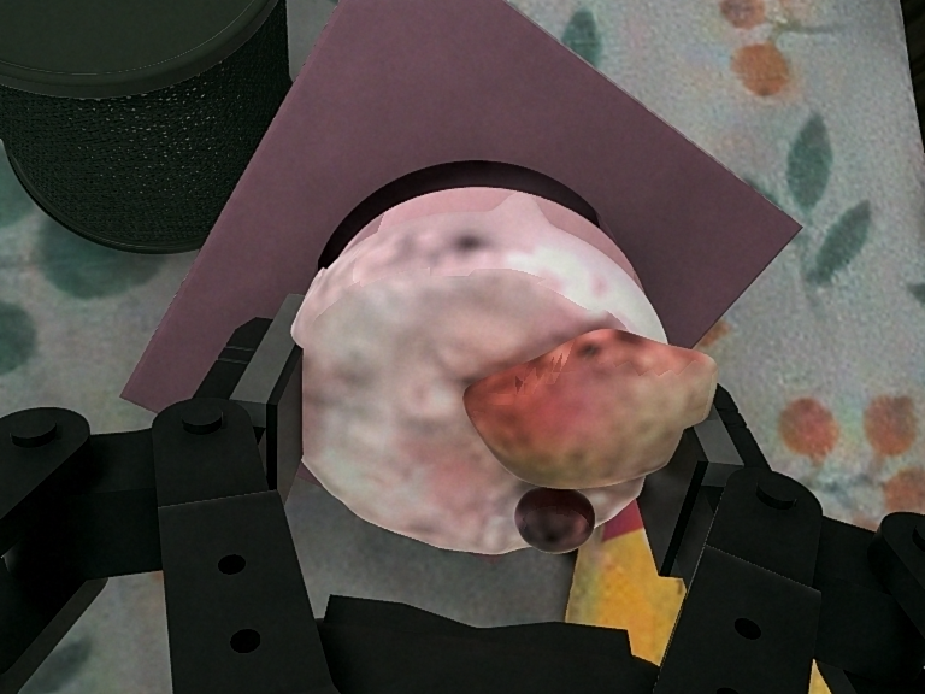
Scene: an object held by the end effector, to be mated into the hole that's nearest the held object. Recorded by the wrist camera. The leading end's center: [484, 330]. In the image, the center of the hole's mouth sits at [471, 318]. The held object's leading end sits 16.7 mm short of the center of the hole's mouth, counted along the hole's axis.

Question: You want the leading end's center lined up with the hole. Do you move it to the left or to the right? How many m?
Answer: left, 0.002 m
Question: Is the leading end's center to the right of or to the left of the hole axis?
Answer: right
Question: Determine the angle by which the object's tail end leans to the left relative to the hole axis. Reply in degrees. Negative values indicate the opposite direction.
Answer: 11
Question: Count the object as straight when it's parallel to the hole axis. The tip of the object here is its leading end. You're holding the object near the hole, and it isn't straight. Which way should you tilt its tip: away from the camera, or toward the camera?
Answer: away
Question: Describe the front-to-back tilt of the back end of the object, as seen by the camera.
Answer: Leaning away from the camera
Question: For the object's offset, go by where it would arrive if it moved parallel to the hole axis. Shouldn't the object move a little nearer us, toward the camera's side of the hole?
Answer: No
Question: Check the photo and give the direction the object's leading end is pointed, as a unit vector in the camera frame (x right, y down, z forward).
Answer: [0.10, -0.61, 0.79]
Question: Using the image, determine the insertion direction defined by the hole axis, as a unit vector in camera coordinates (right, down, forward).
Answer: [-0.08, -0.50, 0.86]
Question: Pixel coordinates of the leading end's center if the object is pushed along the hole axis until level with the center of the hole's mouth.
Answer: [476, 292]
